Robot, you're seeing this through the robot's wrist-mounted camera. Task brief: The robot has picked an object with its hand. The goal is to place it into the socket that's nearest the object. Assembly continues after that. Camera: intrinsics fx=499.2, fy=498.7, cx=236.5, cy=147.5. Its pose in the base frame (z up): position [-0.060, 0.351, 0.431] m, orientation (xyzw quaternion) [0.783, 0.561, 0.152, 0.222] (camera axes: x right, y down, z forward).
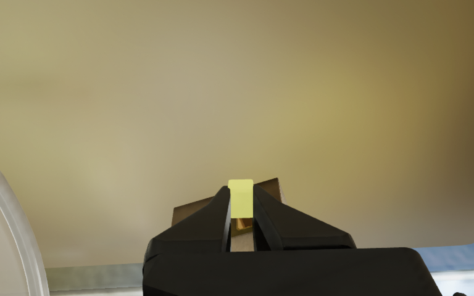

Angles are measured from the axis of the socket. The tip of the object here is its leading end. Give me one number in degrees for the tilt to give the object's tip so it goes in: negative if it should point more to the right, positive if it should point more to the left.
-16°

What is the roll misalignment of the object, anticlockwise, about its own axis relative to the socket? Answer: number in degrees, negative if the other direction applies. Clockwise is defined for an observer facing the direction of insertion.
-3

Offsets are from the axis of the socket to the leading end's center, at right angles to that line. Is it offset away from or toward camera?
Toward

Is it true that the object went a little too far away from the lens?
No

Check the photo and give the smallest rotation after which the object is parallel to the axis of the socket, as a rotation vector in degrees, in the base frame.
[0, 2, 16]

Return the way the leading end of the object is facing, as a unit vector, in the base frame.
[0.96, -0.28, 0.03]

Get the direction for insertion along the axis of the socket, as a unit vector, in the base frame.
[1.00, 0.00, 0.00]

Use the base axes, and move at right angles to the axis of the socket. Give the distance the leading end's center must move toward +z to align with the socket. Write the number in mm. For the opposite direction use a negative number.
-4.3

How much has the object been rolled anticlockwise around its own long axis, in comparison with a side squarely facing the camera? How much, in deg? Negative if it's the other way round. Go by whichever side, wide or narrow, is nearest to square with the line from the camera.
-3

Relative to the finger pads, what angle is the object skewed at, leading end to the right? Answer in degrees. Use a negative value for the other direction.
3
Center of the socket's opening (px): [251, 217]
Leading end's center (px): [241, 212]
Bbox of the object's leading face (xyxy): [229, 205, 254, 219]
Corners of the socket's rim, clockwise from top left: [237, 213], [263, 206], [265, 222], [238, 229]
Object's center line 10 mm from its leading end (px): [240, 192]
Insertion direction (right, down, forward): [0.33, 0.81, 0.49]
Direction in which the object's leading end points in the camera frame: [0.05, 0.87, 0.49]
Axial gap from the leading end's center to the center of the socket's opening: 7.0 mm
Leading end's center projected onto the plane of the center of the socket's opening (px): [247, 225]
